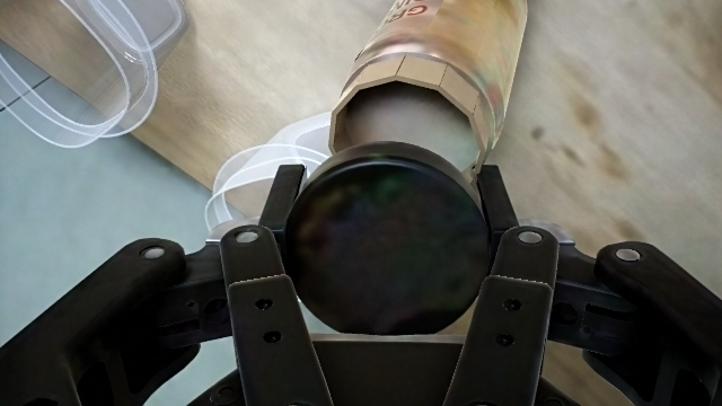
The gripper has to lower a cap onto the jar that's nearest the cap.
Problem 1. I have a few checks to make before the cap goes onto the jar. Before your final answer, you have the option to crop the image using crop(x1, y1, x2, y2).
crop(190, 0, 560, 370)
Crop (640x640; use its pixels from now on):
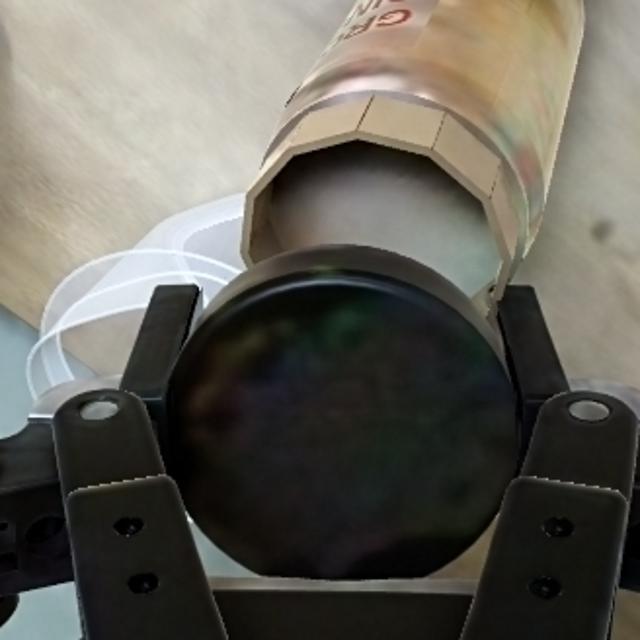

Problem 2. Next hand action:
Tilt the cap's tail end 6° to the left and 19° away from the viewer, pivoting on its leading end. Shift the cap 3.6 mm to the left and 11.3 mm toward the viewer. Then slide it straight on.
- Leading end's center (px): [342, 400]
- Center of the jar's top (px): [372, 256]
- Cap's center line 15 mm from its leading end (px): [339, 447]
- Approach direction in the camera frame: [0.27, -0.60, 0.75]

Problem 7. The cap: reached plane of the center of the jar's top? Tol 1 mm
No
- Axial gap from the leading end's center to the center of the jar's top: 20.5 mm
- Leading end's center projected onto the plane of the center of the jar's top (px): [373, 318]
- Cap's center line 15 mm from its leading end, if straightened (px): [316, 471]
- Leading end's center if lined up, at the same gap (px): [340, 335]
